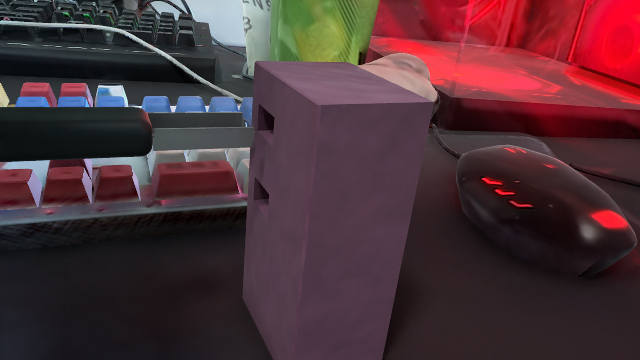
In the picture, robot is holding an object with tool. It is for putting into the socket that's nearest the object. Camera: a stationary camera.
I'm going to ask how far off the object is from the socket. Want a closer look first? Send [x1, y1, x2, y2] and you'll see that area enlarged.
[100, 60, 290, 250]
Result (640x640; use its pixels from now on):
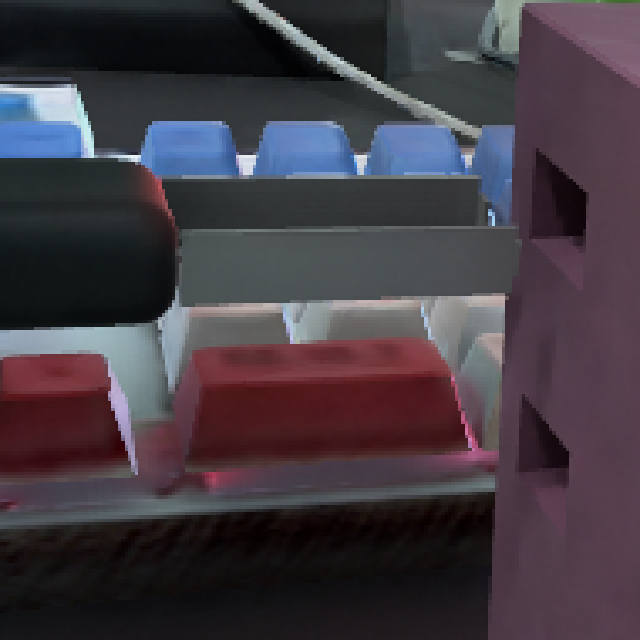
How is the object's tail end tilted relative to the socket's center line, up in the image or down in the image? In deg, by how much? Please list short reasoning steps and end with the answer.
Leading end at [500, 233]
30 mm back along its center line: [121, 240]
If it were straight, that would be at [121, 251]
The difference has a component of 10.6 px up in the image
At about 13.27 px/mm, that's 10.6 / 13.27 = 0.8 mm
Its tail end leans asin(0.8 / 30) = 2° that way, so its leading end points down in the image
Final answer: up, 2°
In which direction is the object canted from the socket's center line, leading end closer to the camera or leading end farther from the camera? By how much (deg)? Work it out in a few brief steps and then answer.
If it were straight, the object would be seen about 72° from end-on
It's seen about 71° from end-on
Its tail end leans 72 - 71 = 1° closer to the camera, so its leading end points farther from the camera
Final answer: farther, 1°
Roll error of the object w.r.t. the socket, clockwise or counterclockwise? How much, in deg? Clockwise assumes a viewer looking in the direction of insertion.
clockwise, 6°
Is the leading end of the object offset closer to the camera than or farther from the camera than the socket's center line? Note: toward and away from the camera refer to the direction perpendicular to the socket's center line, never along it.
farther
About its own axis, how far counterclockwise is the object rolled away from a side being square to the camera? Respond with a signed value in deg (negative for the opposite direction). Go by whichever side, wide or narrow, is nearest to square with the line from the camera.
-25
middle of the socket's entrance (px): [557, 217]
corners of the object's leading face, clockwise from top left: [485, 175], [524, 227], [516, 294], [477, 239]
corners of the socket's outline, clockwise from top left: [535, 146], [588, 193], [581, 291], [529, 239]
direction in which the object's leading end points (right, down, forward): [0.89, -0.06, 0.45]
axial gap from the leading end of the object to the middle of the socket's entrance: 4.3 mm
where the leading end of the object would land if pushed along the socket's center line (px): [549, 231]
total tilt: 2°
